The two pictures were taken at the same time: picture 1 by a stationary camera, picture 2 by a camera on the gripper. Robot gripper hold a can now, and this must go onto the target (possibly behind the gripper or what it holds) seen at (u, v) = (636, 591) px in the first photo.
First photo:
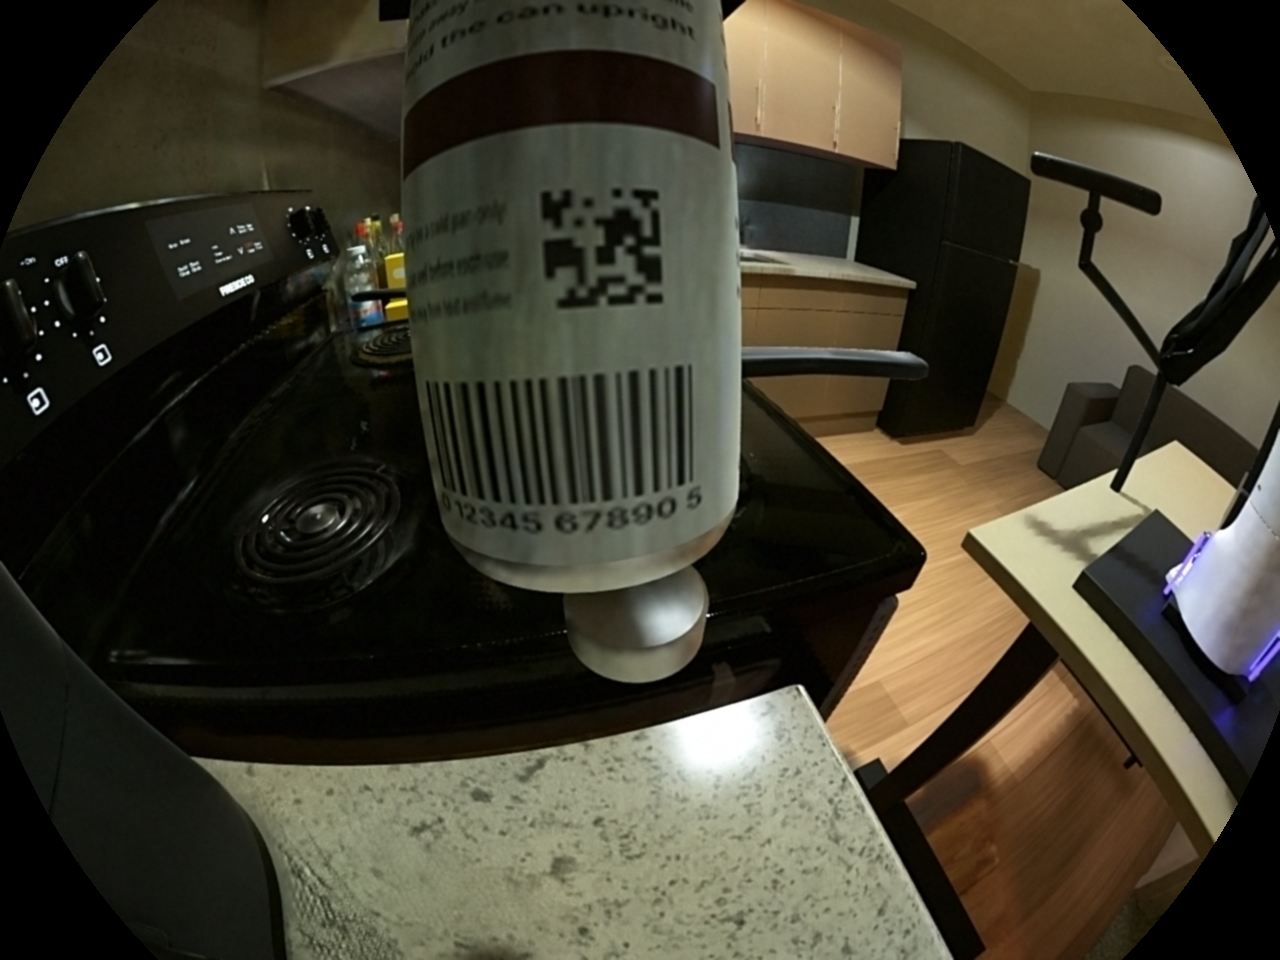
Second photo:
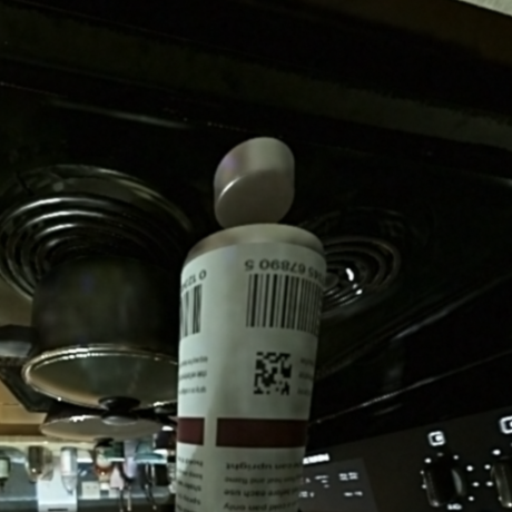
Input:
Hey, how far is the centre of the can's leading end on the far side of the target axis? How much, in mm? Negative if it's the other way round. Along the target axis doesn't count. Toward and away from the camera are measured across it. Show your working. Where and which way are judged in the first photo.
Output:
The first photo: leading end at (591, 516), target at (636, 591)
The second photo: leading end at (252, 258), target at (253, 206)
Let g be the gap along the axis, d the offset away from the first photo's camera, and s the offset to the right in the first photo
s ≈ -7.8 mm
In the first photo it looks 13.5 mm out along the axis: 0.67 g + 0.74 d + 0.05 s = 13.5
In the second photo it looks -0.9 mm across the axis (right is positive): -0.61 d - 0.79 s = -0.9
Solving: g = 7.9 mm, d = 11.6 mm
So: 11.6

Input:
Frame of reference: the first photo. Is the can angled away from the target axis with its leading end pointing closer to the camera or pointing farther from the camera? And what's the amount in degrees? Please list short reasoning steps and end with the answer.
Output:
If it were straight, the can would be seen about 51° from end-on
It's seen about 64° from end-on
Its back end leans 64 - 51 = 13° farther from the camera, so its leading end points closer to the camera
So: Closer, 13°

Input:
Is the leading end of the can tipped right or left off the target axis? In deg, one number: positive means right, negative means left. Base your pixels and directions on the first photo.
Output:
3
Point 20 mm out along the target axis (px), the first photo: (637, 502)
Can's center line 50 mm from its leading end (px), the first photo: (570, 232)
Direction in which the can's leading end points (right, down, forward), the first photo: [0.04, 0.93, 0.37]
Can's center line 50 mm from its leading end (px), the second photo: (242, 396)
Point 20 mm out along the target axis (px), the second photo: (254, 266)
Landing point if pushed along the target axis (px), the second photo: (251, 237)
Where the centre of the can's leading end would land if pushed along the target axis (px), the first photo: (593, 548)

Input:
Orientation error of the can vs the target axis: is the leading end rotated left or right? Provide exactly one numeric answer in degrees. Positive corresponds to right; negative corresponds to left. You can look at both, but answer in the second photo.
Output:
6

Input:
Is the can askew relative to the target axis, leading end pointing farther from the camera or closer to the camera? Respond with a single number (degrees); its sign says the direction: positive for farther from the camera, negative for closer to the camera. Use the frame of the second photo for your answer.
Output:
-12

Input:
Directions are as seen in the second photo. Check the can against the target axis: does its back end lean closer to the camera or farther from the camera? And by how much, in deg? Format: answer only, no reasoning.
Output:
Farther, 12°
